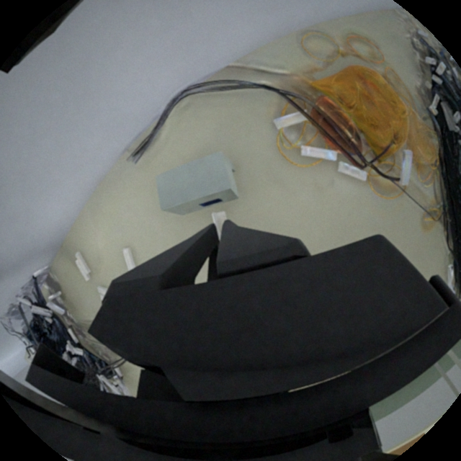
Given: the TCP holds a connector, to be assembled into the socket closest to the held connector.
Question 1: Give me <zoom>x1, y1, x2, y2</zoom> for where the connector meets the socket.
<zoom>160, 150, 260, 250</zoom>
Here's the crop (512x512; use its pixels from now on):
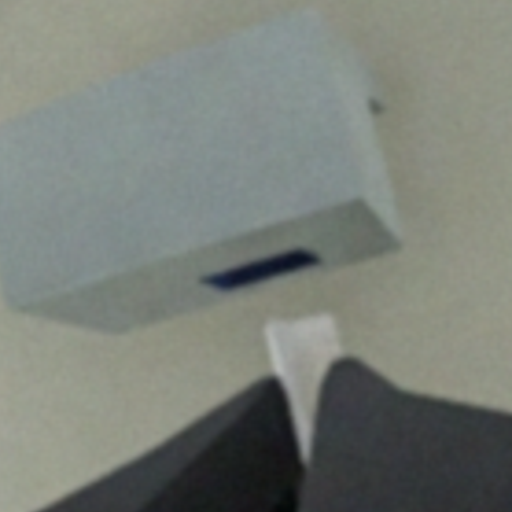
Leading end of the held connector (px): x=297, y=318
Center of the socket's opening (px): x=262, y=270
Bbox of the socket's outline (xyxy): [201, 248, 320, 290]
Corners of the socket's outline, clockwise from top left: x=201, y=278, x=300, y=248, x=320, y=263, x=228, y=290
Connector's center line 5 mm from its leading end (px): x=307, y=358
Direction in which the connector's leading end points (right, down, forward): [-0.24, -0.97, 0.07]
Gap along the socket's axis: 0.007 m
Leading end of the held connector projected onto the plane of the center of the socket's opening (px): x=284, y=262
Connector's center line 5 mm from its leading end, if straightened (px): x=307, y=358
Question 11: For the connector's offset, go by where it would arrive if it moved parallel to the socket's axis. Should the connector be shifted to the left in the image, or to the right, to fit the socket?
It should be shifted to the left.
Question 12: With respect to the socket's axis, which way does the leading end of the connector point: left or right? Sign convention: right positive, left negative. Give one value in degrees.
0
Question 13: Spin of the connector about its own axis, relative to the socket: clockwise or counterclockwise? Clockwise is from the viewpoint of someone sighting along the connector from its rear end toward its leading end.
Clockwise
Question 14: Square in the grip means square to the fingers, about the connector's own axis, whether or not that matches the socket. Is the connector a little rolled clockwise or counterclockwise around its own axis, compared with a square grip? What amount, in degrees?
Can't tell exactly from this view: probably between 22° clockwise and 5° counterclockwise. A closer look or another angle would help.
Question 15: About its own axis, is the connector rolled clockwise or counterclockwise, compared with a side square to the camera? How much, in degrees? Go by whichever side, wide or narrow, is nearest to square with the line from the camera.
Unclear from this view: probably between 28° clockwise and 0°. A closer look or another angle would help.
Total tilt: 0°
